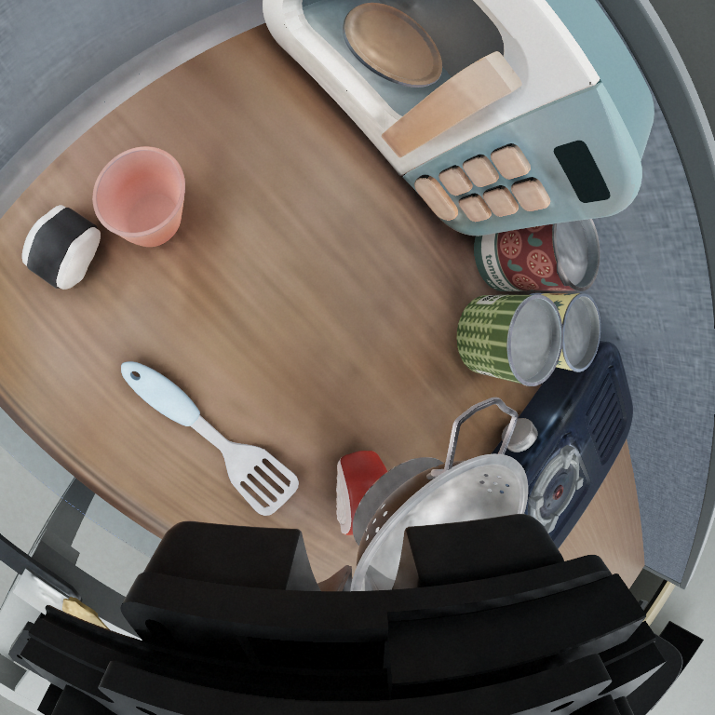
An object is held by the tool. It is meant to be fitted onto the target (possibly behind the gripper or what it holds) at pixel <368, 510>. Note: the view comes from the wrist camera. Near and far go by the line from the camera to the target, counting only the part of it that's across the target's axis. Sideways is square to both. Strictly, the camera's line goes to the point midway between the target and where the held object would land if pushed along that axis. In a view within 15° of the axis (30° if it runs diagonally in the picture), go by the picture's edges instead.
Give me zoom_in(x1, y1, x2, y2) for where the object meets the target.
zoom_in(310, 400, 490, 580)
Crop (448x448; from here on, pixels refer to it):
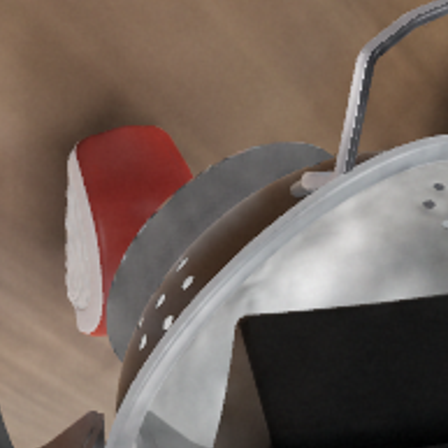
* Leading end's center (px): (237, 269)
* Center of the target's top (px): (146, 274)
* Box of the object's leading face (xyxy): [104, 140, 352, 381]
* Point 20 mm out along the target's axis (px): (184, 316)
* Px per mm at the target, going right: 4.1
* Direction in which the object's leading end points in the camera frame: [-0.45, -0.24, 0.86]
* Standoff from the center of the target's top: 35.4 mm
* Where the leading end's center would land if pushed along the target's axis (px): (161, 196)

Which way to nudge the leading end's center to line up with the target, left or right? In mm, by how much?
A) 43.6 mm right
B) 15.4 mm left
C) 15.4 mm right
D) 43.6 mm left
B

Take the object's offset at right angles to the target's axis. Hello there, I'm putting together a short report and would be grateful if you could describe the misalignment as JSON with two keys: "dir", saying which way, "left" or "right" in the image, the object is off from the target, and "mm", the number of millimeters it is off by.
{"dir": "right", "mm": 15.4}

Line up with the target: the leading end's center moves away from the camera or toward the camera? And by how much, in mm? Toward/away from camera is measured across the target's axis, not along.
Away, 15.0 mm

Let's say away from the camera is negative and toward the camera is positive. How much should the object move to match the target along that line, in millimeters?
-15.0 mm

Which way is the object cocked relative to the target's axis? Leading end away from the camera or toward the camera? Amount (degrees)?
Toward, 7°

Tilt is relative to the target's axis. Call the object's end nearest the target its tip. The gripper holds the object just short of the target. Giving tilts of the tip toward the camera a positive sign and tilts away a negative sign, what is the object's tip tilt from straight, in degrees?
+7°
